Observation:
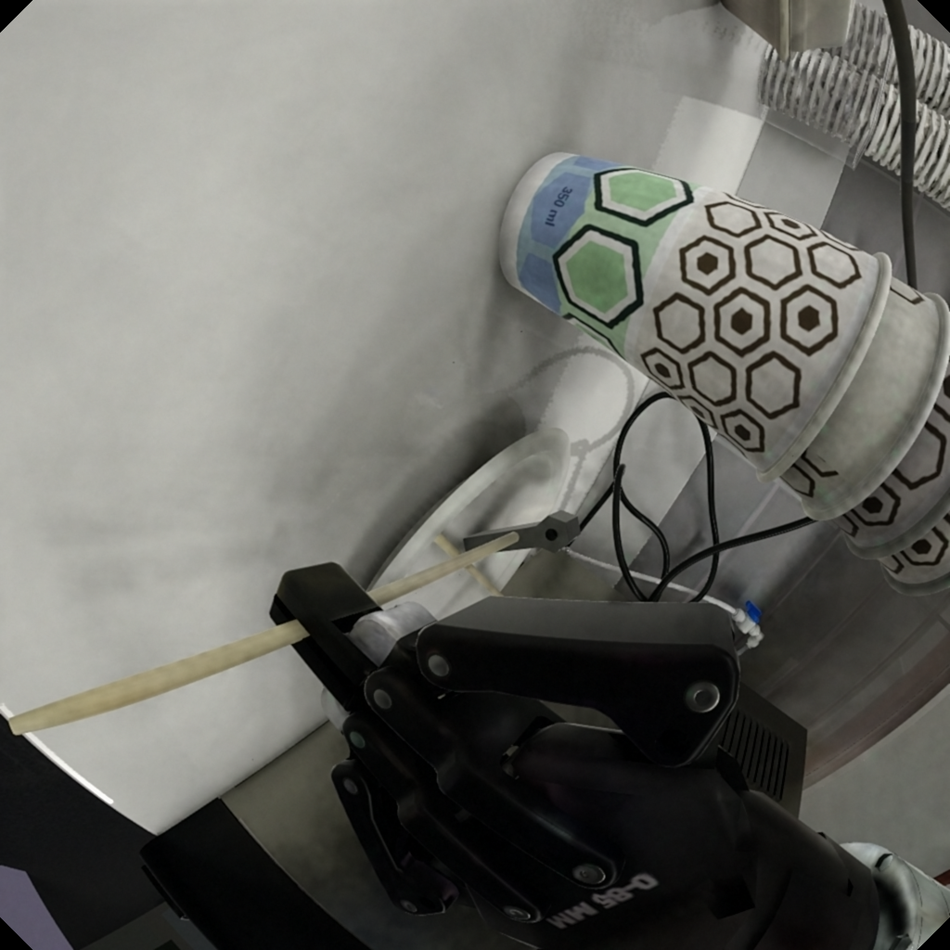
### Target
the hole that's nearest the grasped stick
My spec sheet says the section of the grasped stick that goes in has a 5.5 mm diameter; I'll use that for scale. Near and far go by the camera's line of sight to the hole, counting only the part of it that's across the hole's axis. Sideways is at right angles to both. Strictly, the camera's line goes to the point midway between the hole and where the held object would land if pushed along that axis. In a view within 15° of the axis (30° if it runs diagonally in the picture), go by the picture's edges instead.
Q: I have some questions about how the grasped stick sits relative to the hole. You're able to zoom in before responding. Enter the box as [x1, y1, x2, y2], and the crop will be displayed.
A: [470, 480, 570, 580]
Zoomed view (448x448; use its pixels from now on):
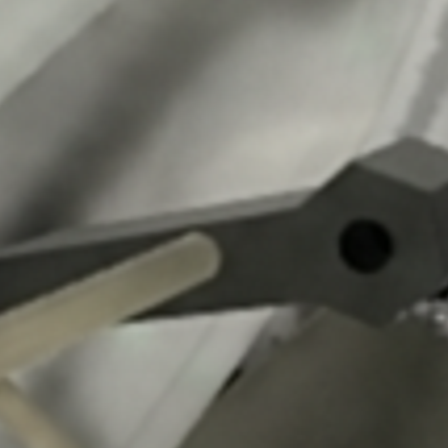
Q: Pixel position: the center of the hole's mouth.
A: [365, 246]
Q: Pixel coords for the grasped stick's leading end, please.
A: [199, 256]
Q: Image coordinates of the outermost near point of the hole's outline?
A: [389, 234]
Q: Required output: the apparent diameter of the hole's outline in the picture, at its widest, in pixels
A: 57
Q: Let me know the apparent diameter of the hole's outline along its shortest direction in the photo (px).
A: 54
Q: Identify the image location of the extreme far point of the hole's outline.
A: [340, 258]
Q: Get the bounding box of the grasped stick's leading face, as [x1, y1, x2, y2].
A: [177, 233, 221, 279]
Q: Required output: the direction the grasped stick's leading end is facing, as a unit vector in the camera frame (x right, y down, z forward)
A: [0.46, -0.05, 0.89]
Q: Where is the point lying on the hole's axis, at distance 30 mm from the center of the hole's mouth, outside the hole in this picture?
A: [286, 288]
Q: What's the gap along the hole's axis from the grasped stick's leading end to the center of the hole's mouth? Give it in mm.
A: 28.1 mm
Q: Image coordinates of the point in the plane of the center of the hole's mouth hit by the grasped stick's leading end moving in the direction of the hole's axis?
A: [280, 220]
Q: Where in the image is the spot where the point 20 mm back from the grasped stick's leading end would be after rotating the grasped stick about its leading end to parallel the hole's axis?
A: [130, 286]
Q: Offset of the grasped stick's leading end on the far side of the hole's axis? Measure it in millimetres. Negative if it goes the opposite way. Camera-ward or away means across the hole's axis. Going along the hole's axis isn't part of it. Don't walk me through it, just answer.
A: 8.9
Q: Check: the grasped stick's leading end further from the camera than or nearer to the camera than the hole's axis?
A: further
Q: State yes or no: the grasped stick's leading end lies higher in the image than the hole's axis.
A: yes
